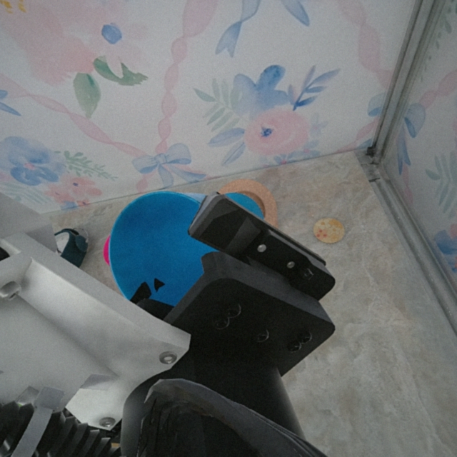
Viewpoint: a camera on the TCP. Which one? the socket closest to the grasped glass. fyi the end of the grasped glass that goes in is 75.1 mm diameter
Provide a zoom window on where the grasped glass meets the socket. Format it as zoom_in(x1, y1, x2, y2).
zoom_in(140, 130, 330, 320)
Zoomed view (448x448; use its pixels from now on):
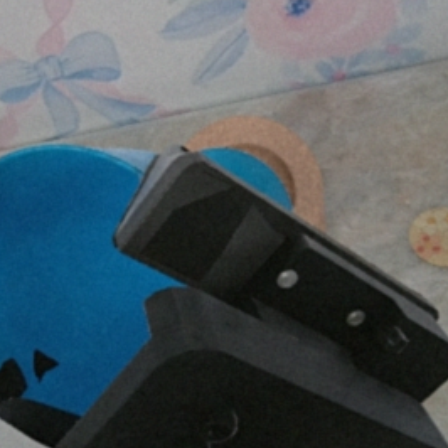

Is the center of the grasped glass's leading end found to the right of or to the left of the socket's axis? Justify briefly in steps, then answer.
Leading end at (220, 221), socket at (244, 194)
Gap along the axis ≈ 162.3 mm
Pushed straight in, it lands at (251, 207)
Its miss has a component of 7.7 px to the right
Scale that way ≈ 1.29 px/mm
Offset = 7.7 / 1.29 = 6.0 mm
Final answer: right

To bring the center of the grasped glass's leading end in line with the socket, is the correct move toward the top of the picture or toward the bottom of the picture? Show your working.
Leading end at (220, 221), socket at (244, 194)
Gap along the axis ≈ 162.3 mm
Pushed straight in, it lands at (251, 207)
Its miss has a component of 12.3 px toward the bottom of the picture
Scale that way ≈ 1.29 px/mm
Offset = 12.3 / 1.29 = 9.5 mm
Final answer: up

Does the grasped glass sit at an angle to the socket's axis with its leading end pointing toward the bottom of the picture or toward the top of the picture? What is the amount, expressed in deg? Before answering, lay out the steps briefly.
Leading end at (220, 221)
50 mm back along its center line: (192, 236)
If it were straight, that would be at (203, 229)
The difference has a component of 6.8 px toward the bottom of the picture
At about 2.29 px/mm, that's 6.8 / 2.29 = 3.0 mm
Its tail end leans asin(3.0 / 50) = 3° that way, so its leading end points toward the top of the picture
Final answer: 3 degrees up

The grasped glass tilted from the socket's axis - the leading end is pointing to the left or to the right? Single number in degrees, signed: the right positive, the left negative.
+6

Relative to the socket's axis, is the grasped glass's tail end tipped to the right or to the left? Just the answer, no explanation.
left

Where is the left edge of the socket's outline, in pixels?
(193, 194)

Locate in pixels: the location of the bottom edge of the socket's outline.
(243, 245)

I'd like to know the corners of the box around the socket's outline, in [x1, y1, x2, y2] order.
[194, 143, 295, 245]

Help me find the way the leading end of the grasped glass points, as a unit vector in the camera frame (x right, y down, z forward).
[0.27, -0.14, 0.95]

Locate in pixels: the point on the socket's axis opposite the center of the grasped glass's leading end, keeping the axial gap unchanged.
(209, 202)
